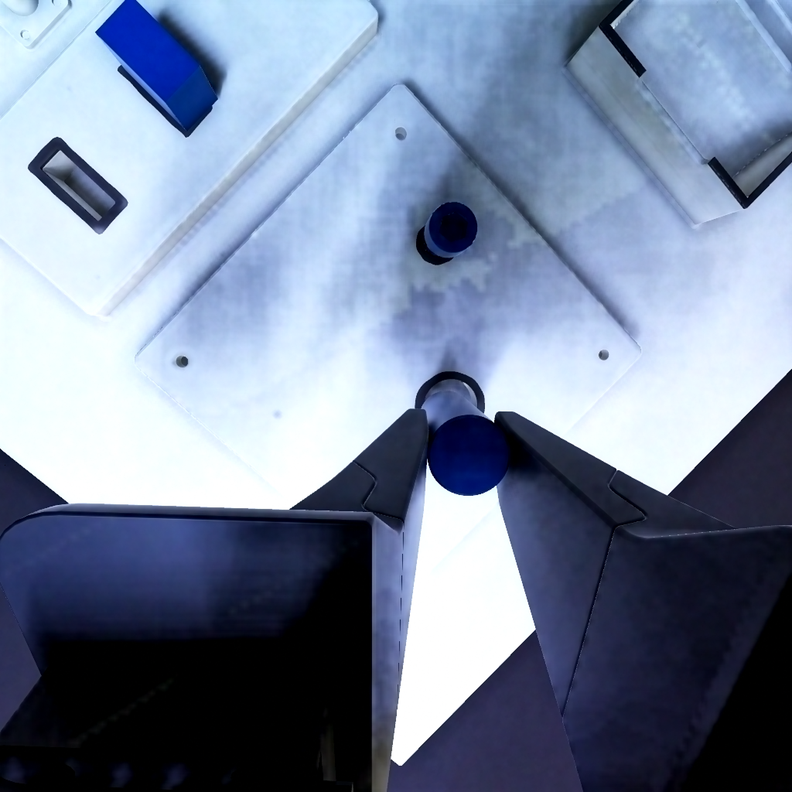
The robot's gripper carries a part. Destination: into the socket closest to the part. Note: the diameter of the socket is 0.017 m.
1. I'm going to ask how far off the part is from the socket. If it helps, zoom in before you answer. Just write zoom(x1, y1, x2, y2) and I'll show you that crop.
zoom(330, 320, 530, 520)
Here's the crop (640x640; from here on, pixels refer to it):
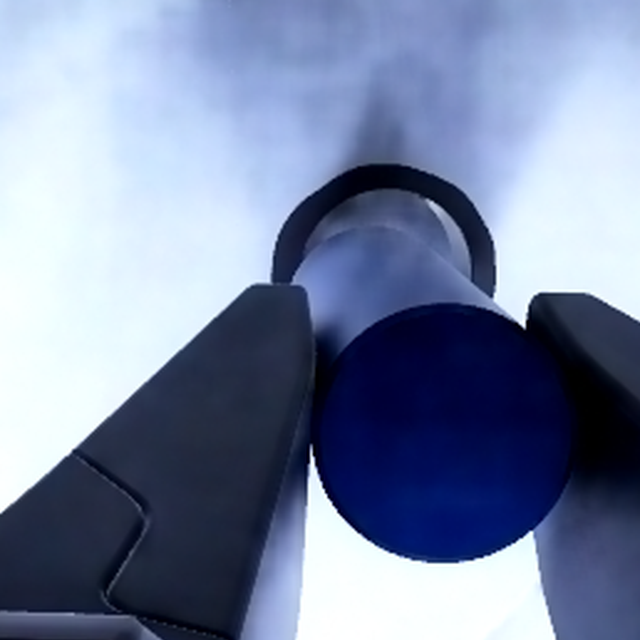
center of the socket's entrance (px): (387, 277)
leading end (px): (372, 311)
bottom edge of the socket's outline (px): (385, 366)
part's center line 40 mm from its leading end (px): (422, 401)
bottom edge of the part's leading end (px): (371, 396)
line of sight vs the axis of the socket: 15 degrees
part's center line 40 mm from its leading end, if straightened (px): (497, 409)
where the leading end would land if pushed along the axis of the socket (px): (360, 302)
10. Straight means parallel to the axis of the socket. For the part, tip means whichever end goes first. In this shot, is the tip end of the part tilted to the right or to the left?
It's tilted to the right.
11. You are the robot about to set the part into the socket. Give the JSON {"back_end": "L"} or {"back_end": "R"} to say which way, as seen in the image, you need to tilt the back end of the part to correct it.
{"back_end": "R"}
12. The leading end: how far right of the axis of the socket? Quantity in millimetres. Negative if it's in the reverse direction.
-2.5
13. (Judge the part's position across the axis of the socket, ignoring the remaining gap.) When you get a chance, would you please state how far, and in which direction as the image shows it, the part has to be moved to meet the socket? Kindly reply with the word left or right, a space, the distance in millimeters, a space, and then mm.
right 2.5 mm
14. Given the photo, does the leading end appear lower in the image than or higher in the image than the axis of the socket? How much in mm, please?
lower, 2.4 mm
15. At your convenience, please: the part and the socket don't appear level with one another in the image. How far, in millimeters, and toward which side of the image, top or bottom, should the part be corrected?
Toward the top, 2.4 mm
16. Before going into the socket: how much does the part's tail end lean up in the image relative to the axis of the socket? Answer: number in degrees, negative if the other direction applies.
1
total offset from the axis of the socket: 3.5 mm
